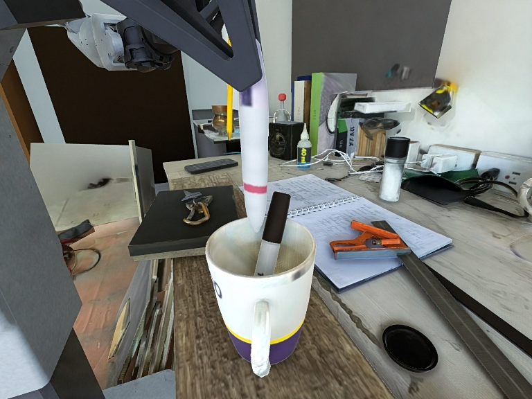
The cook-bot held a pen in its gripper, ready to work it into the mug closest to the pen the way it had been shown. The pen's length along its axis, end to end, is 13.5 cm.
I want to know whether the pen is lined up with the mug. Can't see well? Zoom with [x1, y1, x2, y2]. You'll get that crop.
[170, 140, 340, 310]
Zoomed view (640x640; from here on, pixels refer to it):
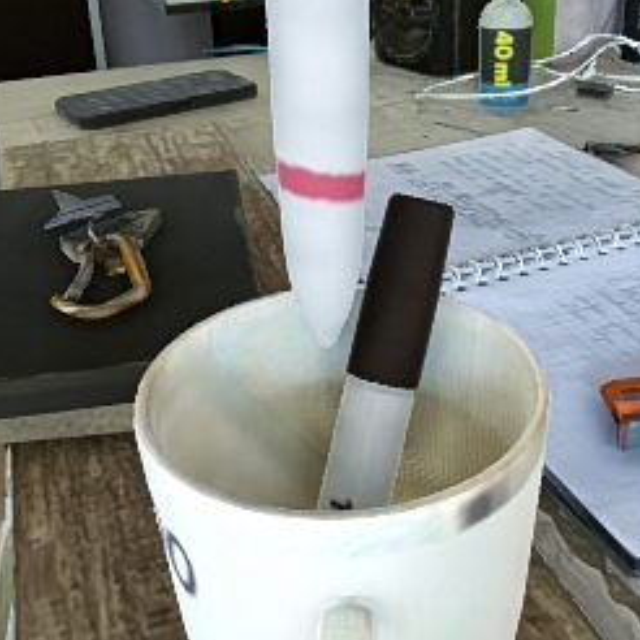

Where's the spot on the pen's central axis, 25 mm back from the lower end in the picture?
(323, 262)

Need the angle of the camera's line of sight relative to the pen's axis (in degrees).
43

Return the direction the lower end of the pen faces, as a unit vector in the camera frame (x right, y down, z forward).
[-0.01, 0.77, 0.64]

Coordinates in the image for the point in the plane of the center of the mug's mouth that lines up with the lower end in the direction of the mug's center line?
(326, 352)

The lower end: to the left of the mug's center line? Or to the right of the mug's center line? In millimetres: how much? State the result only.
3 mm left

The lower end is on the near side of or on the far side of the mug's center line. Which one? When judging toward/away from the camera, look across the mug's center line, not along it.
Far side

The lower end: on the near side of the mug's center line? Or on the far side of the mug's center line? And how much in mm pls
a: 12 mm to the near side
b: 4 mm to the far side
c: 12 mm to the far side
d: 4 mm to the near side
c

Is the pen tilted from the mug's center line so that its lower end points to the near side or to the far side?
Far side

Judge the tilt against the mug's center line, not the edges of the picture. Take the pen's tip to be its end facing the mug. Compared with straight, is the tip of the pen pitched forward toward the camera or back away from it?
The tip is pitched back away from the camera.
